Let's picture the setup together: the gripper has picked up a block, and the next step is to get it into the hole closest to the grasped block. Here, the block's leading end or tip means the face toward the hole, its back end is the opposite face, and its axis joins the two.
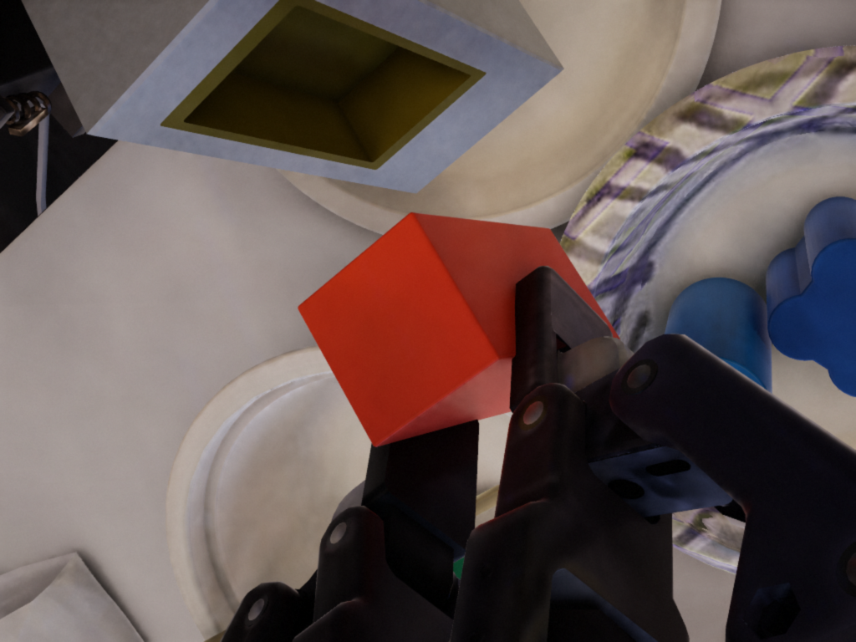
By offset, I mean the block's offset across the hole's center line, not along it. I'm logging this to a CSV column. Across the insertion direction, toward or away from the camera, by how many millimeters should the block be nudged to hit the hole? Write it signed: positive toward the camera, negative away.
10

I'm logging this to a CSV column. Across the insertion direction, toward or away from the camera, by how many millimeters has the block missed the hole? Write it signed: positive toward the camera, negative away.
-10

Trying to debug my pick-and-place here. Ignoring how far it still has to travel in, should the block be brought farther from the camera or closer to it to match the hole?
Closer
